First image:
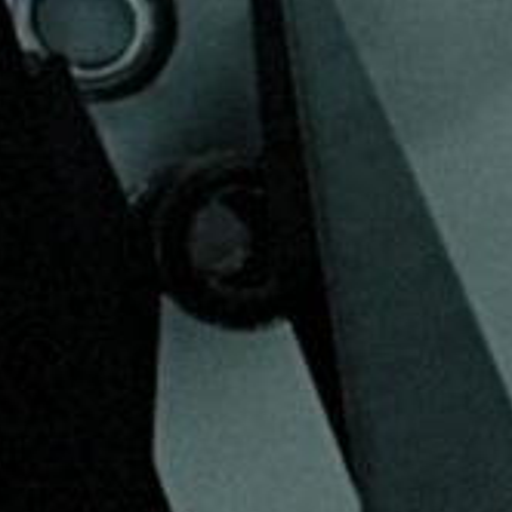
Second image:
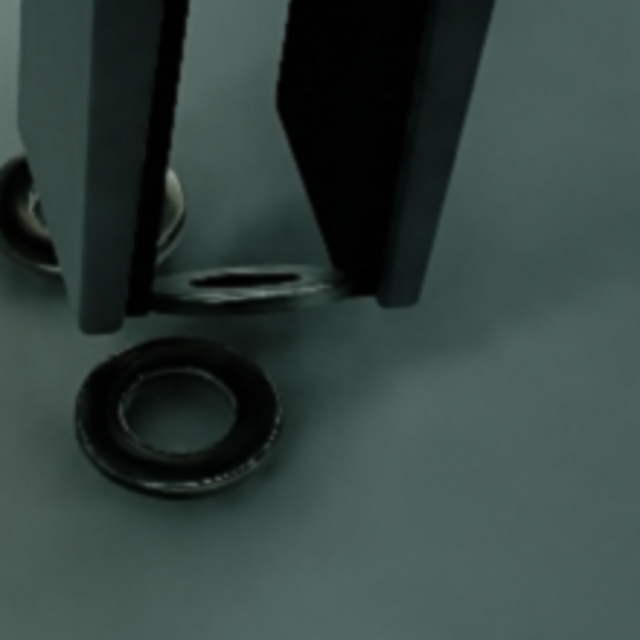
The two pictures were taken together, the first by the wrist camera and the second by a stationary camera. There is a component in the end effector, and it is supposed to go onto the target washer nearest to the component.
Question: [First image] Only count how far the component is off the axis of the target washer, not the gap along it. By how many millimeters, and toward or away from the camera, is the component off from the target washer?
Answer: 6.6 mm toward the camera.
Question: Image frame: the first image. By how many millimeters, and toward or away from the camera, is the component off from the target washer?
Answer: 6.6 mm toward the camera.
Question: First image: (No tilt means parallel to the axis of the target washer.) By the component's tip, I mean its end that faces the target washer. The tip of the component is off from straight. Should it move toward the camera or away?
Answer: toward
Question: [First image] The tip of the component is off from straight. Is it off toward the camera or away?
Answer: away
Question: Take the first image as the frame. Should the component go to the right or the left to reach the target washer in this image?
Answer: The left
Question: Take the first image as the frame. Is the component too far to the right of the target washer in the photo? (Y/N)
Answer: Y
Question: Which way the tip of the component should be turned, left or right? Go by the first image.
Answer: It should be turned to the left.
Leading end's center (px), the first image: [244, 239]
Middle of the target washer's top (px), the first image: [199, 237]
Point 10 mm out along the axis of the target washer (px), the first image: [192, 288]
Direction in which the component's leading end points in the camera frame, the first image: [0.13, 0.06, 0.99]
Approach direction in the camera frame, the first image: [0.02, -0.57, 0.82]
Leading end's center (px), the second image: [246, 300]
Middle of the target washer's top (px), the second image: [179, 409]
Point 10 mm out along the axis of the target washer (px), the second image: [180, 336]
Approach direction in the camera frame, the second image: [0.05, 0.68, 0.73]
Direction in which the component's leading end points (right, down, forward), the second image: [0.07, 0.99, 0.14]
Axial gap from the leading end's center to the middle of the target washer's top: 9.2 mm
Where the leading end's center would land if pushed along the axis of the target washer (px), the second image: [243, 368]
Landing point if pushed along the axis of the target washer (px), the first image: [248, 194]
